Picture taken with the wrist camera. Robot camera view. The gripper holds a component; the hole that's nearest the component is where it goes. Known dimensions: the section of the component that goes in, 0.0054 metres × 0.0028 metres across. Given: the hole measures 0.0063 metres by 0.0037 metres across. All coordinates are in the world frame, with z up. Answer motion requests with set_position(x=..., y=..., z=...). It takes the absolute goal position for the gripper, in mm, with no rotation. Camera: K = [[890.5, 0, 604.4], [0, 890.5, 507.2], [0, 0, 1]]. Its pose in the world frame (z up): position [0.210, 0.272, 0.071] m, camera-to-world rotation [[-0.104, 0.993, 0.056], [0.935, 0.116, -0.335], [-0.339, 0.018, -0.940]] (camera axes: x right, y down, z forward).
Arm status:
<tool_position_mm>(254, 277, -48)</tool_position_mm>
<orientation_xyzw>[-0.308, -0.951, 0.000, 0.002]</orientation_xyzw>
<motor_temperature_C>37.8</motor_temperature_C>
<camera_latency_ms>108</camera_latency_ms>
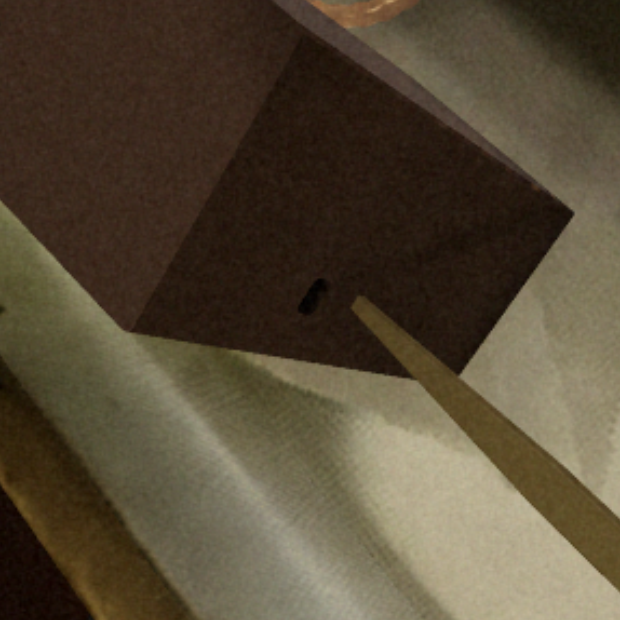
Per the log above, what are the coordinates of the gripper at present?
(254, 277, -48)
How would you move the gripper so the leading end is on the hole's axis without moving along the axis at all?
set_position(x=256, y=275, z=-44)
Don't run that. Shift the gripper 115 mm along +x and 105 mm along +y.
set_position(x=369, y=382, z=-48)
